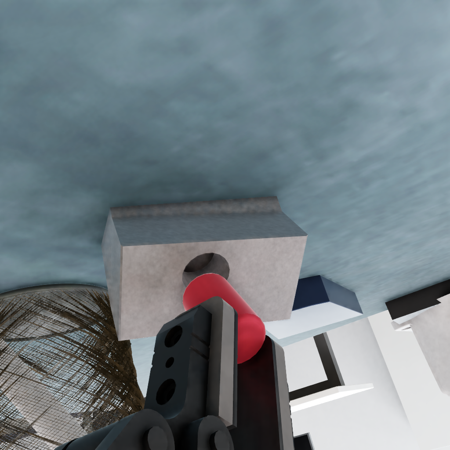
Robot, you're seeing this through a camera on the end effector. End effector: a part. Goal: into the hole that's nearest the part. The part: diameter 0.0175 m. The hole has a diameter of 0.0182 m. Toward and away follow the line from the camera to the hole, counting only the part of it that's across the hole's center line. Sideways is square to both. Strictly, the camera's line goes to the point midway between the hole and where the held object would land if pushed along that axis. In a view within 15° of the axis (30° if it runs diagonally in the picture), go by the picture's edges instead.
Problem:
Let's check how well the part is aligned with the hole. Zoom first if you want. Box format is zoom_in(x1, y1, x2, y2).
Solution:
zoom_in(140, 200, 300, 360)
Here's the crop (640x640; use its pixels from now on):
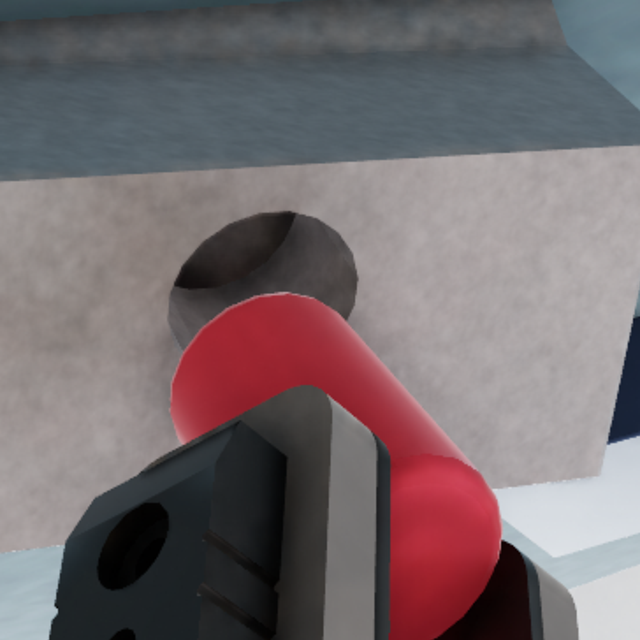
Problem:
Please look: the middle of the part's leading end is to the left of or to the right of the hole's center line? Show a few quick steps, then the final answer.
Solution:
Leading end at (260,377), hole at (264,299)
Gap along the axis ≈ 9.0 mm
Pushed straight in, it lands at (230,323)
Its miss has a component of 41.2 px left
Scale that way ≈ 10.97 px/mm
Offset = 41.2 / 10.97 = 3.8 mm
So: Left
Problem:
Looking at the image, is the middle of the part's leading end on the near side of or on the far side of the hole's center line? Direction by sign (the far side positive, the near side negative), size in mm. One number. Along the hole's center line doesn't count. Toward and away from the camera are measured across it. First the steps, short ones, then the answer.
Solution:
Leading end at (260,377), hole at (264,299)
Gap along the axis ≈ 9.0 mm
Pushed straight in, it lands at (230,323)
Its miss has a component of 3.8 px to the far side
Scale that way ≈ 8.8 px/mm
Offset = 3.8 / 8.8 = 0.4 mm
So: 0.4
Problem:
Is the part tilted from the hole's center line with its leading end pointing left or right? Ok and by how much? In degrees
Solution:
Left, 5 degrees
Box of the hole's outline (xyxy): [167, 211, 357, 384]
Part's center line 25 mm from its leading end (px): (382,537)
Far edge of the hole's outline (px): (302,367)
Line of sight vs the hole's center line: 36 degrees
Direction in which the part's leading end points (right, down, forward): [-0.41, -0.36, 0.84]
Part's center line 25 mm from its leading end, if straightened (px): (359,556)
